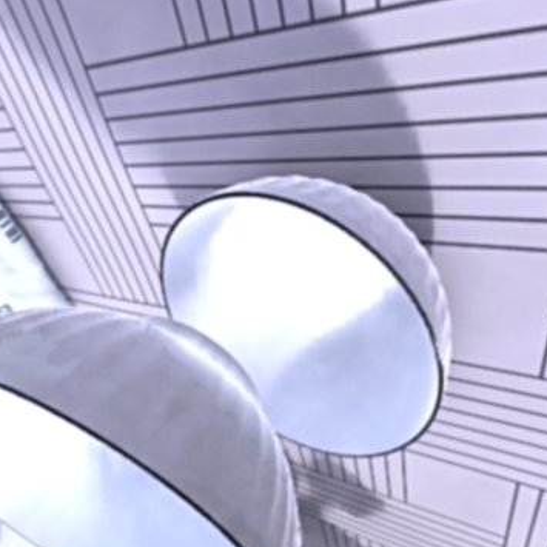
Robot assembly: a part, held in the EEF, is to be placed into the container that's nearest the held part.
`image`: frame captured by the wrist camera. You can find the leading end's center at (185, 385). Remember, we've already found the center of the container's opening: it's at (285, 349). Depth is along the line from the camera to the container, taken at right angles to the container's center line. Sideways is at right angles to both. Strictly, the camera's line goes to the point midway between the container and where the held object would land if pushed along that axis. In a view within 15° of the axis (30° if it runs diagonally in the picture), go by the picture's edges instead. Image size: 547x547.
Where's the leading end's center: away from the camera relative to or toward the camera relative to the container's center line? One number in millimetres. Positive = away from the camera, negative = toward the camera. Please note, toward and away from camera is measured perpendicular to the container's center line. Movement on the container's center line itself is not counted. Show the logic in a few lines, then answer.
Leading end at (185, 385), container at (285, 349)
Gap along the axis ≈ 40.8 mm
Pushed straight in, it lands at (254, 309)
Its miss has a component of 8.5 px toward the camera
Scale that way ≈ 1.72 px/mm
Offset = 8.5 / 1.72 = 4.9 mm
So: -4.9
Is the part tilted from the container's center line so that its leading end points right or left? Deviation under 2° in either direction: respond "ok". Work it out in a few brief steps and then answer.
Leading end at (185, 385)
50 mm back along its center line: (94, 512)
If it were straight, that would be at (76, 504)
The difference has a component of 19.3 px right
At about 3.71 px/mm, that's 19.3 / 3.71 = 5.2 mm
Its tail end leans asin(5.2 / 50) = 6° that way, so its leading end points left
So: left
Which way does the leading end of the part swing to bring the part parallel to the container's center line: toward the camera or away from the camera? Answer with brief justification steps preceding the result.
If it were straight, the part would be seen about 63° from end-on
It's seen about 57° from end-on
Its tail end leans 63 - 57 = 6° toward the camera, so its leading end points away from the camera
So: toward
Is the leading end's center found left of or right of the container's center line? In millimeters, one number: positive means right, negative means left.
-17.8
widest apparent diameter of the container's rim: 319 px
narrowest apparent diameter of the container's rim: 202 px
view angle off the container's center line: 53°
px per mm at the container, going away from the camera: 1.7
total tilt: 8°
